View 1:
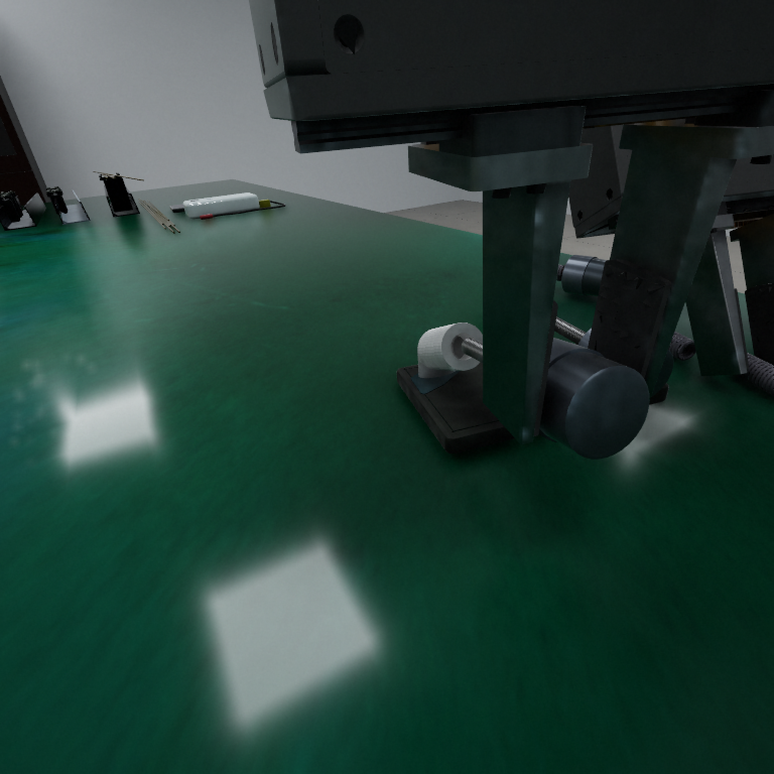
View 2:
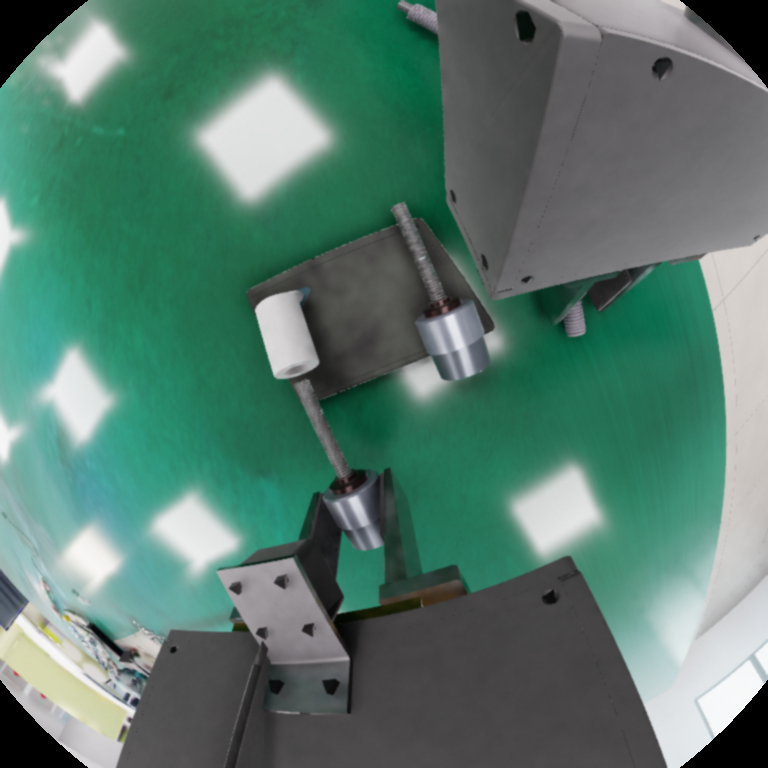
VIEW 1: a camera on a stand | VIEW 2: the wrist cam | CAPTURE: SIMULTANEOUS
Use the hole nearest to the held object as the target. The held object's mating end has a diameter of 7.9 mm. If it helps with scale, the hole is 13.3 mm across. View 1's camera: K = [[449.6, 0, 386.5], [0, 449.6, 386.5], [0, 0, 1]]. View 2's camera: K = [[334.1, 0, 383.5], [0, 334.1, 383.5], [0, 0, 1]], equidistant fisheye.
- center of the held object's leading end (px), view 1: (468,346)
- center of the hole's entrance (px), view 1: (463,346)
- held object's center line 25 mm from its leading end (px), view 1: (494,358)
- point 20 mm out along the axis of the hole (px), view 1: (481,344)
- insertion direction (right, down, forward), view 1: [-0.24, -0.05, 0.97]
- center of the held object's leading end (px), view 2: (300,381)
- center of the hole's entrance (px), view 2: (297,369)
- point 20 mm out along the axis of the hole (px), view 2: (310,407)
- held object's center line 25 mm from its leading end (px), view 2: (321,427)
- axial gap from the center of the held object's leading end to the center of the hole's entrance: 6.1 mm
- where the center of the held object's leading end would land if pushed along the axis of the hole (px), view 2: (297,369)
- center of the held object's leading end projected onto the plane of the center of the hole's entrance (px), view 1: (463,346)
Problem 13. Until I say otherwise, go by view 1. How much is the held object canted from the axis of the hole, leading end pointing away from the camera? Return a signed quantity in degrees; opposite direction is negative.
-1
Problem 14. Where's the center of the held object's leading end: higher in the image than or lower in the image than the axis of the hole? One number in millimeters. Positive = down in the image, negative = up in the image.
0.0
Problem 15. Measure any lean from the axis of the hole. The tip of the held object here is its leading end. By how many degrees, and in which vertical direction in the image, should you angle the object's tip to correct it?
15° down
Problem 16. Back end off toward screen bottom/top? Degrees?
Toward screen bottom, 15°
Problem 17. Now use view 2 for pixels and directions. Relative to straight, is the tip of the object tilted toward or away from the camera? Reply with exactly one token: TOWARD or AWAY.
TOWARD
